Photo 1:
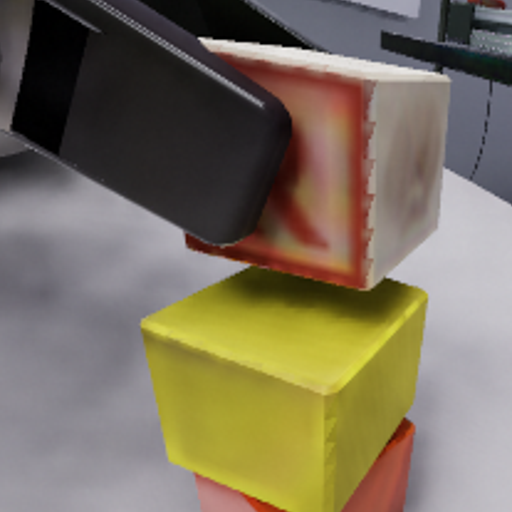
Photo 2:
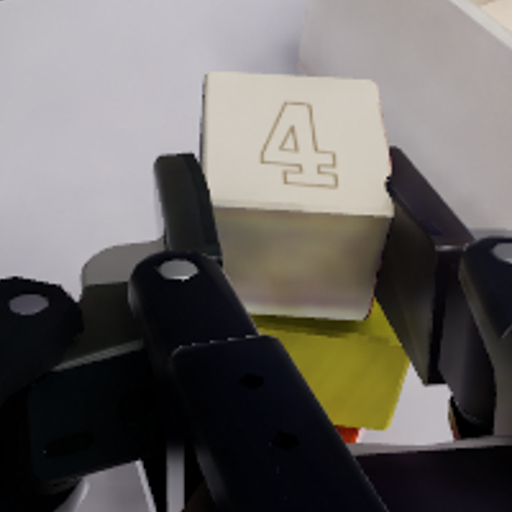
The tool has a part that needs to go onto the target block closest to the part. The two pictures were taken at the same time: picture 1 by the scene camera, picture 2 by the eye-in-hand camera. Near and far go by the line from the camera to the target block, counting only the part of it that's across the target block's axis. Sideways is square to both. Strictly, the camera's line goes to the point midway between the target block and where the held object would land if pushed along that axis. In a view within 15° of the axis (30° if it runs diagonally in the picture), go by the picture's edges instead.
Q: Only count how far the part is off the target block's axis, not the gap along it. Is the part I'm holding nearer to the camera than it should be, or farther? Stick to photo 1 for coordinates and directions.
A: It's farther than it should be.

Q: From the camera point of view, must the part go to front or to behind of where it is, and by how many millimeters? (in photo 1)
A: To front, 9.7 mm

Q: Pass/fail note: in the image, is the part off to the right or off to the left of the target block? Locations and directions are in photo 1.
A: Off to the right

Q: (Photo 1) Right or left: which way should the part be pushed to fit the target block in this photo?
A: It should be pushed to the left.

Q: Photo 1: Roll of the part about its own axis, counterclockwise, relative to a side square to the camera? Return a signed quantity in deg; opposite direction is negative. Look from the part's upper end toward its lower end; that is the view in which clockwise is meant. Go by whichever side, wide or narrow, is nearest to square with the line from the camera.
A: -31

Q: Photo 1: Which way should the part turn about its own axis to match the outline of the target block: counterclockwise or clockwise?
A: clockwise

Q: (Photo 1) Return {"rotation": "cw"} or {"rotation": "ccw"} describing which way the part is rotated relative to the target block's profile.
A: {"rotation": "ccw"}

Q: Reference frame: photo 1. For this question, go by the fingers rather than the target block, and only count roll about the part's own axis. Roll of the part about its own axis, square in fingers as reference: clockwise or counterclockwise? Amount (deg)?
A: 7 degrees clockwise

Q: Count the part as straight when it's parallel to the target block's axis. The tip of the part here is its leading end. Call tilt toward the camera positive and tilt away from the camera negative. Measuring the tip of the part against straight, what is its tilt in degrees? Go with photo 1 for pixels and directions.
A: +2°

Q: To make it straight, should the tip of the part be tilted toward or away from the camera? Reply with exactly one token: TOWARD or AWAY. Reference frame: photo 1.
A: AWAY
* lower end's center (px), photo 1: x=330, y=239
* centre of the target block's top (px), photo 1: x=306, y=301
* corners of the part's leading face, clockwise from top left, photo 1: x=180, y=251, x=303, y=201, x=439, y=230, x=371, y=295
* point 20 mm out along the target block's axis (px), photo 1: x=304, y=180
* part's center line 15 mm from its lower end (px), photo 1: x=328, y=152
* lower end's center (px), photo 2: x=277, y=246
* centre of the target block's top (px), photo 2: x=328, y=264
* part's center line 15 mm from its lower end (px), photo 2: x=286, y=191
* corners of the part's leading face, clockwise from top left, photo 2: x=196, y=178, x=352, y=186, x=369, y=323, x=193, y=313
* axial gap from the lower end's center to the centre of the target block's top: 0.66 cm
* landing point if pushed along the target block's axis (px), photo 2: x=273, y=270
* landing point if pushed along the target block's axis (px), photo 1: x=330, y=272
